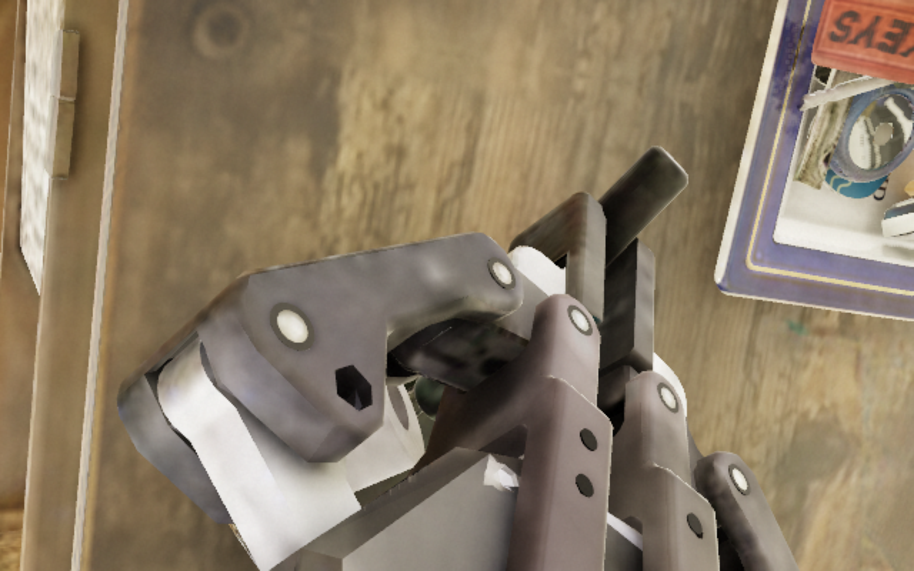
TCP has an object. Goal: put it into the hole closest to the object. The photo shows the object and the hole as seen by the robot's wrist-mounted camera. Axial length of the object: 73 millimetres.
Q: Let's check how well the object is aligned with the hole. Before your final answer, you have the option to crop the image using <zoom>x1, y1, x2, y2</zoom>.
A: <zoom>340, 330, 490, 480</zoom>
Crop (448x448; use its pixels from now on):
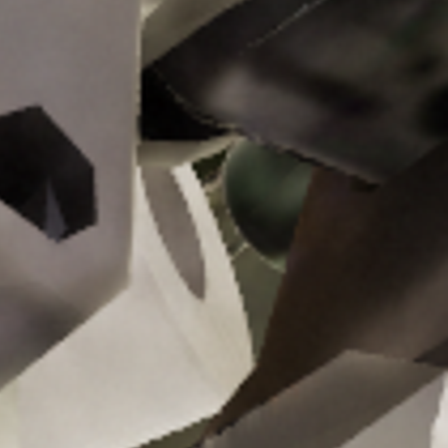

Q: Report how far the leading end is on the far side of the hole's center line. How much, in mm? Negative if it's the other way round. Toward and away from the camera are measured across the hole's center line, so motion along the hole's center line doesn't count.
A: -1.9

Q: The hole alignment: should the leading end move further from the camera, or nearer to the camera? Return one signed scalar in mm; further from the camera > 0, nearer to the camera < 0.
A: 1.9

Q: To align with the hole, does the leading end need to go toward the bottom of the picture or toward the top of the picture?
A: Up

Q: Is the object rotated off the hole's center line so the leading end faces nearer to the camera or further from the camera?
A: Further

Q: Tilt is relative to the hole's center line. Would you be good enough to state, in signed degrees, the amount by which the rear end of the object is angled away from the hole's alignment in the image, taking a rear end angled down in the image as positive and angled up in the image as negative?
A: -20.2°

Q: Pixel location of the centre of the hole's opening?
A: (173, 216)

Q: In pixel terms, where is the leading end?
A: (260, 224)

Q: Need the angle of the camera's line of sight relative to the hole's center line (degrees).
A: 78.3°

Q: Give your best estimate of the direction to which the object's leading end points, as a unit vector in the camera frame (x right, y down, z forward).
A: [-0.67, 0.69, 0.27]

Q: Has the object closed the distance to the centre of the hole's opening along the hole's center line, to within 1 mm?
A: No

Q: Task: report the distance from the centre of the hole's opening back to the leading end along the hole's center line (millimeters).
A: 6.0 mm

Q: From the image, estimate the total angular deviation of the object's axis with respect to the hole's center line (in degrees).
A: 23.6°
